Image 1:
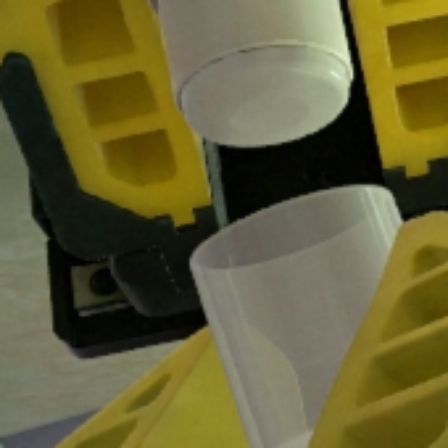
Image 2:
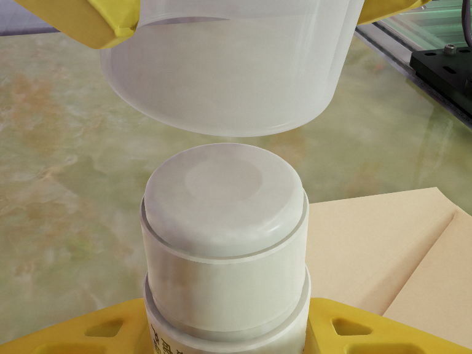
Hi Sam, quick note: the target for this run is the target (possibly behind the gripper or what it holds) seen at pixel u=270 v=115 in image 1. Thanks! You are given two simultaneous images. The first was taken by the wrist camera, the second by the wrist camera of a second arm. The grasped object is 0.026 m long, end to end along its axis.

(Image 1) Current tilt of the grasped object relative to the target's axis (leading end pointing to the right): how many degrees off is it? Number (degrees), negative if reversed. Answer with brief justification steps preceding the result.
Leading end at (291, 229)
10 mm back along its center line: (318, 306)
If it were straight, that would be at (306, 307)
The difference has a component of 11.8 px to the right
At about 8.55 px/mm, that's 11.8 / 8.55 = 1.4 mm
Its back end leans asin(1.4 / 10) = 8° that way, so its leading end points to the left
=> -8

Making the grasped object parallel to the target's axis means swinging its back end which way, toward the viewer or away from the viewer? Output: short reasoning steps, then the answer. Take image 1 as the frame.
If it were straight, the grasped object would be seen about 68° from end-on
It's seen about 75° from end-on
Its back end leans 75 - 68 = 7° away from the viewer, so its leading end points toward the viewer
=> toward

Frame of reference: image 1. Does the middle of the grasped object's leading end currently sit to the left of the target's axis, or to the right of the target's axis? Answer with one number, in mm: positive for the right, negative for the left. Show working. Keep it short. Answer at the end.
Leading end at (291, 229), target at (270, 115)
Gap along the axis ≈ 15.2 mm
Pushed straight on, it lands at (268, 116)
Its miss has a component of 2.6 px to the left
Scale that way ≈ 8.11 px/mm
Offset = 2.6 / 8.11 = 0.3 mm
=> -0.3
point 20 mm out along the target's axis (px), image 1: (301, 264)
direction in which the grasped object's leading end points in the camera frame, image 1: [-0.34, -0.92, 0.20]
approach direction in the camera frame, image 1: [-0.21, -0.92, 0.32]
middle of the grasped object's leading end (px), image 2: (220, 66)
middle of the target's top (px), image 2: (224, 177)
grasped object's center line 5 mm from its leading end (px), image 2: (225, 24)
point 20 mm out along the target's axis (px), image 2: (222, 22)
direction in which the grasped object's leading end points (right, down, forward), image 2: [-0.13, 0.73, 0.68]
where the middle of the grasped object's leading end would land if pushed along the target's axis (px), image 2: (222, 178)
